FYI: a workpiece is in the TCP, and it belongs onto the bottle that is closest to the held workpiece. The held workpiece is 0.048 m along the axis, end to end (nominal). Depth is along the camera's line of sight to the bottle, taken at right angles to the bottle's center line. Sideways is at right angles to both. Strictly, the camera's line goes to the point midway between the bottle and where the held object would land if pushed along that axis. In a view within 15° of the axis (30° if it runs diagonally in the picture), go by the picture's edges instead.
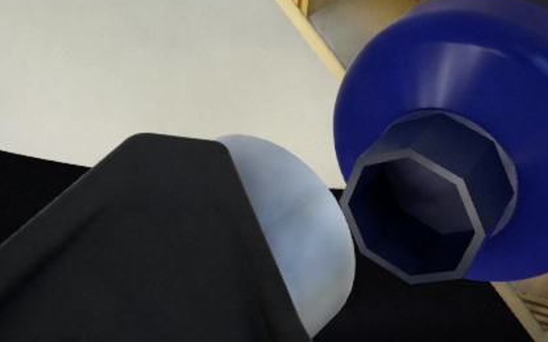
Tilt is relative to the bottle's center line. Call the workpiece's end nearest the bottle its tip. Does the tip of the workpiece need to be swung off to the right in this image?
No.
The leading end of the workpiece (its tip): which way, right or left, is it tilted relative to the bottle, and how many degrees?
Right, 3°
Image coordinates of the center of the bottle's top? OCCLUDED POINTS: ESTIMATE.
(409, 217)
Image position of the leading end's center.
(262, 232)
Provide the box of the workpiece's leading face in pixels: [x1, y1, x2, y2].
[179, 133, 356, 327]
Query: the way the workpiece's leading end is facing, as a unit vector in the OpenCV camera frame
[0.57, -0.31, 0.76]
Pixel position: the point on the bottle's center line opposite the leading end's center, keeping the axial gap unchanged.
(337, 302)
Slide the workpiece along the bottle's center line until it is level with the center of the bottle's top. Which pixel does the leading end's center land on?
(342, 158)
